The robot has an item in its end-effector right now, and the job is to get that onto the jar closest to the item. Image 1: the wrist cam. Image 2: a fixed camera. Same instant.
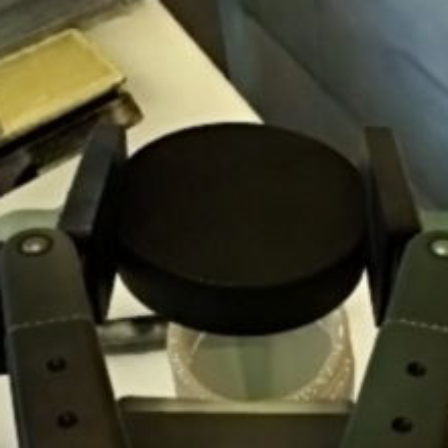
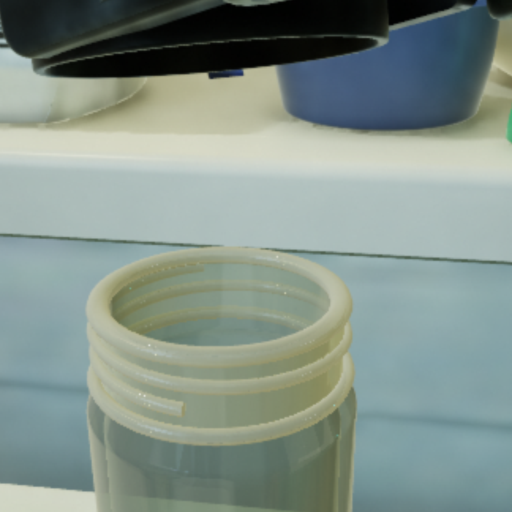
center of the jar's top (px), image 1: [256, 331]
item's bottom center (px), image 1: [239, 243]
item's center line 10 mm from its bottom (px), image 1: [240, 205]
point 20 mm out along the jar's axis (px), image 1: [247, 287]
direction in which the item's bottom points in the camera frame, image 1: [-0.01, 0.86, 0.51]
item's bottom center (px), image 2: [213, 60]
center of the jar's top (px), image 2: [220, 290]
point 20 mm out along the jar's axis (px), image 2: [216, 172]
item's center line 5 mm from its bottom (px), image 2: [210, 24]
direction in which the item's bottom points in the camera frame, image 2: [0.09, 0.98, 0.20]
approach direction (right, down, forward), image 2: [0.01, 0.91, 0.42]
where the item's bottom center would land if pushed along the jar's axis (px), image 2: [220, 290]
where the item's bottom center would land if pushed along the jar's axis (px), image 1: [257, 331]

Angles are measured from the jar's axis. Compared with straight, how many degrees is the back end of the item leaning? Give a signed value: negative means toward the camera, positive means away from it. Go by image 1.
+11°

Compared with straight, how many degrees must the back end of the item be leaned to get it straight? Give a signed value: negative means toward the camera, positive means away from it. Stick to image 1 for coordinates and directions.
-11°

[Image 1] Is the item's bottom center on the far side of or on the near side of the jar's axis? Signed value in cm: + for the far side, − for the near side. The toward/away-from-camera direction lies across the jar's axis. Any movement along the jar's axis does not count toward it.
0.00

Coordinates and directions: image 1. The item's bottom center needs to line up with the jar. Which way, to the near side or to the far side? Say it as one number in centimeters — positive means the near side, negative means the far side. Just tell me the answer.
0.00

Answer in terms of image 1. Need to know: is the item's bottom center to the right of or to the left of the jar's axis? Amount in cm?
0.01 cm right

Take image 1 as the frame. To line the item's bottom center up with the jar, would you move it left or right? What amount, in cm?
0.01 cm left

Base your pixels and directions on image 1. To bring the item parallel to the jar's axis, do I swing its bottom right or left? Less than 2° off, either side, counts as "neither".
right

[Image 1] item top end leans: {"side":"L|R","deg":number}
{"side":"R","deg":9}

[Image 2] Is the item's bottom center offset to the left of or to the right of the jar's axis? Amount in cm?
0.01 cm right

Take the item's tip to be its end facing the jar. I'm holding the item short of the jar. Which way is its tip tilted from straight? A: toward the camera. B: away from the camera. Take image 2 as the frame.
A

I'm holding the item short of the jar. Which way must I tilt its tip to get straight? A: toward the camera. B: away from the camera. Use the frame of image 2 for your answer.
B
